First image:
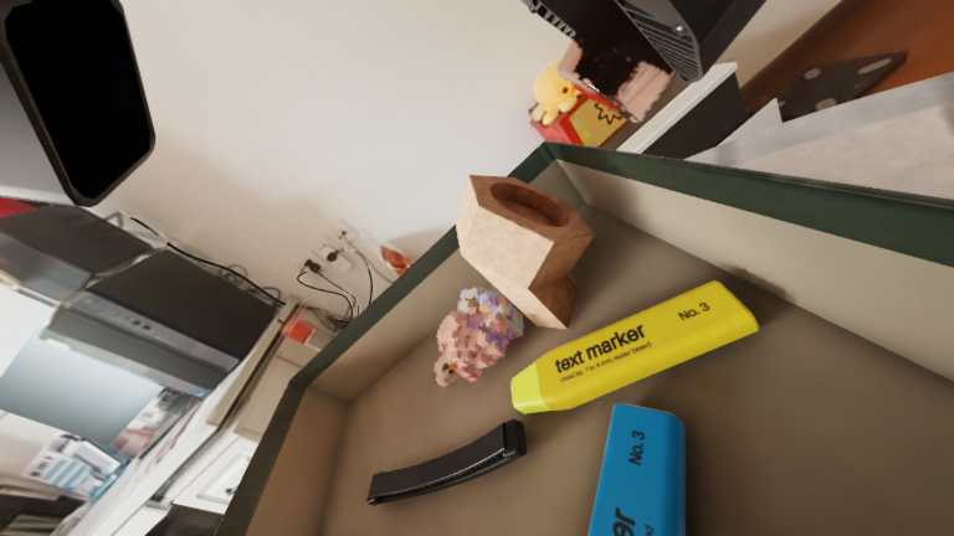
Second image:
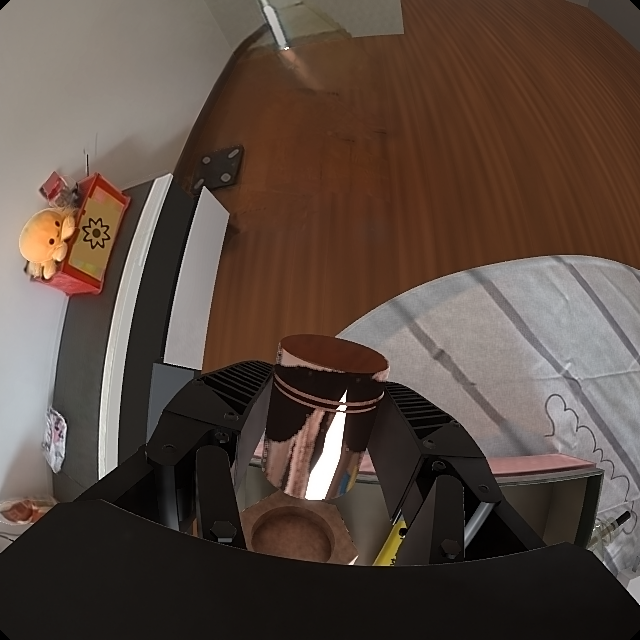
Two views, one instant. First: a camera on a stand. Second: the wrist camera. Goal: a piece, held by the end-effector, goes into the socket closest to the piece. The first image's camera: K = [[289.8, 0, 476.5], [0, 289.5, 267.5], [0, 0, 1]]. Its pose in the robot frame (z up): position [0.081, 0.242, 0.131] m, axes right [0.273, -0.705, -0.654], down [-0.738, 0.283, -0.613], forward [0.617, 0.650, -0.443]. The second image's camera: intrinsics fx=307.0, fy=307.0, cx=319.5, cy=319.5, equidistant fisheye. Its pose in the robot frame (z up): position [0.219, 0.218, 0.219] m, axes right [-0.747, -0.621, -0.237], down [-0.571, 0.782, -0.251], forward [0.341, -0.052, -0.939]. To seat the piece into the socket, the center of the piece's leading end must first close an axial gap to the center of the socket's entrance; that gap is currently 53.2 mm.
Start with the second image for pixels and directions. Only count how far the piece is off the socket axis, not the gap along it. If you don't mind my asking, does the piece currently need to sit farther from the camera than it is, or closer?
closer

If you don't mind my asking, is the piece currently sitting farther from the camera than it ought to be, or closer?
farther

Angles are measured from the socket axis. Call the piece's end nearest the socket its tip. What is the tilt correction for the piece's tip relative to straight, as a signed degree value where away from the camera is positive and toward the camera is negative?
+9°
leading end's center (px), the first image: (596, 98)
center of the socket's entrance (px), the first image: (530, 203)
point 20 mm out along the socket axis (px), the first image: (547, 166)
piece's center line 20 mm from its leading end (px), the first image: (630, 46)
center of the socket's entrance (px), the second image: (293, 538)
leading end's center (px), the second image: (308, 468)
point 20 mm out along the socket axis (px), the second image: (296, 519)
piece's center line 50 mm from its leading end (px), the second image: (332, 367)
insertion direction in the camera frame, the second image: [-0.15, 0.93, 0.33]
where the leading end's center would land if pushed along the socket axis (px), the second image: (296, 528)
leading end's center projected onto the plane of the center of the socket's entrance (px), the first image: (542, 206)
